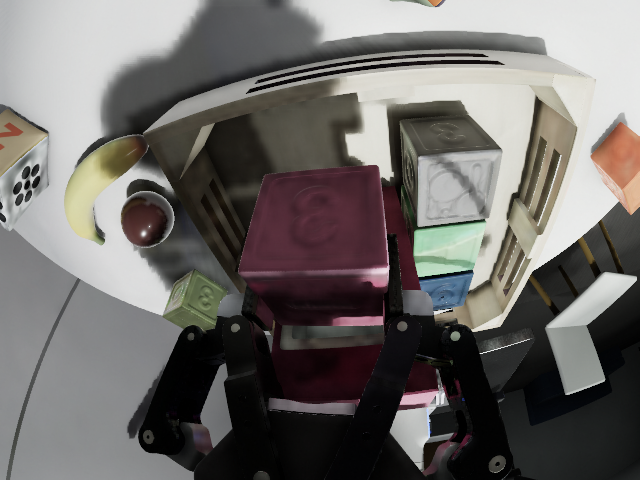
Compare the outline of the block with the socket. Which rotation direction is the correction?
Counterclockwise
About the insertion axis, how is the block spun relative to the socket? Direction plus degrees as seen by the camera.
CW 3.4°
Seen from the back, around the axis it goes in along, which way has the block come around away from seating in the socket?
Clockwise
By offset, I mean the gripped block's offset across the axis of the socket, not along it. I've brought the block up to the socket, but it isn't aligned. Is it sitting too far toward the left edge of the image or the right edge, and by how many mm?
The left edge, 3.3 mm
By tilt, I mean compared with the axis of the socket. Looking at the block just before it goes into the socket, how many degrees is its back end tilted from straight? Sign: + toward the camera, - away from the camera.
+7.9°
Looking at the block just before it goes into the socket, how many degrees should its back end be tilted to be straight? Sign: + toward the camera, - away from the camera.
-7.9°
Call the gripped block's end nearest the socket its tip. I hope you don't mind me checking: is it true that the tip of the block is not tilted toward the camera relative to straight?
Yes
